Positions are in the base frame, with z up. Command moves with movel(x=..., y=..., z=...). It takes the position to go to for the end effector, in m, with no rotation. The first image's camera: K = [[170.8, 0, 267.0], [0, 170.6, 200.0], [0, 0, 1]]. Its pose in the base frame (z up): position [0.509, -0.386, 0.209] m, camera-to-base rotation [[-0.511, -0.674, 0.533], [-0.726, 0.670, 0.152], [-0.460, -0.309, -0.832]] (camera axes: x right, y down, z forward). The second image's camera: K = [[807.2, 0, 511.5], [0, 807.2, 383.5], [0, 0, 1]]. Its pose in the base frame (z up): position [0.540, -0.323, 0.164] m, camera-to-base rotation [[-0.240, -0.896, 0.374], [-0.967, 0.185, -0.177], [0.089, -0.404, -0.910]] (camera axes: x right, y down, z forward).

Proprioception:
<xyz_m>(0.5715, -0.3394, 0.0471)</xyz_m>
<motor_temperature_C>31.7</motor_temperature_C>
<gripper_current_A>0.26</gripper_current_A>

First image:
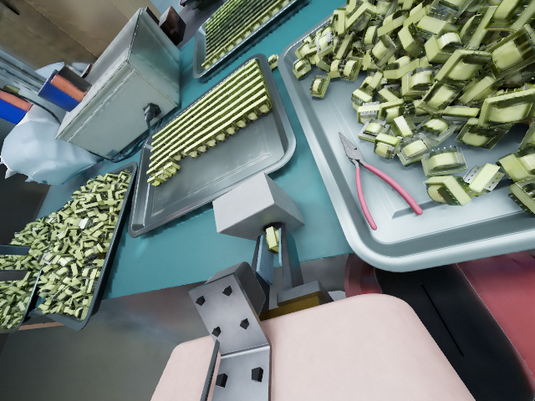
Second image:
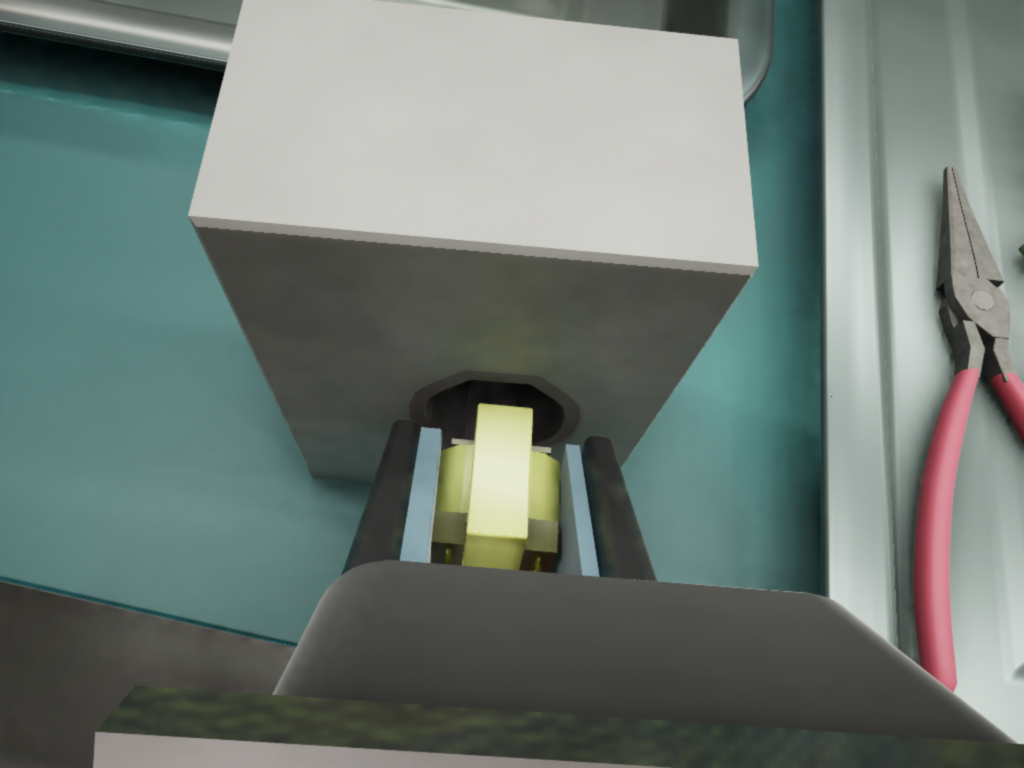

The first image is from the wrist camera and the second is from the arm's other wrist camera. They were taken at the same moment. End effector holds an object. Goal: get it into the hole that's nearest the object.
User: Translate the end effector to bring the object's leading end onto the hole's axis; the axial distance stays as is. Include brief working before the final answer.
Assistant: Now at (0.5715, -0.3394, 0.0471)
Move by (0.0002, 0.0008, -0.0028)
x: 0.5715 + 0.0002 = 0.5717
y: -0.3394 + 0.0008 = -0.3386
z: 0.0471 - 0.0028 = 0.0443
Final answer: movel(x=0.5717, y=-0.3386, z=0.0443)
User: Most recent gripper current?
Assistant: 0.26 A
